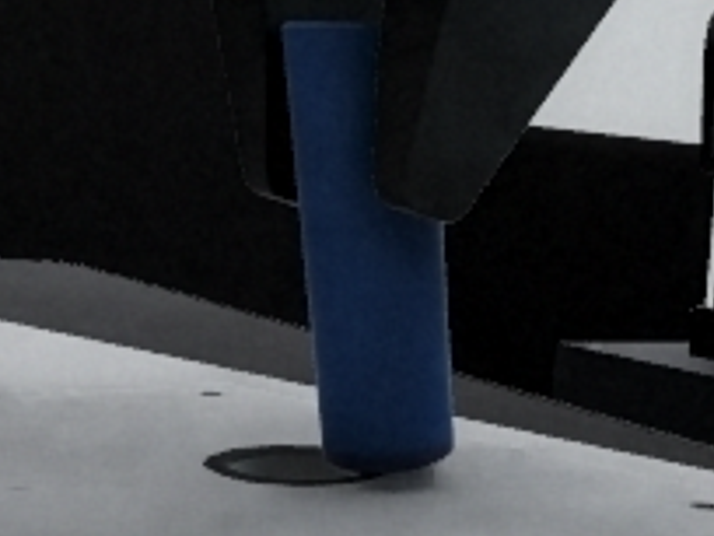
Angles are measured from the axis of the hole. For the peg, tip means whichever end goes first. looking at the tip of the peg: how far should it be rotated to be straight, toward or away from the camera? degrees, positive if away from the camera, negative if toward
-7°
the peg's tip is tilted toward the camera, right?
no
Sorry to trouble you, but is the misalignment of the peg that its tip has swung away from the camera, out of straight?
Yes
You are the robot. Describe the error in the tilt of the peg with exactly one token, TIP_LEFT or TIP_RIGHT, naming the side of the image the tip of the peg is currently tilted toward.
TIP_RIGHT
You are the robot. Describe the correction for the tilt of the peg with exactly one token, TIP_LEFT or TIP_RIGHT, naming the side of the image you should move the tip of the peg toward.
TIP_LEFT
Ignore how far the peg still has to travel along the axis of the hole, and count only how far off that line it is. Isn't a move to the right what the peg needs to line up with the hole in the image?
No
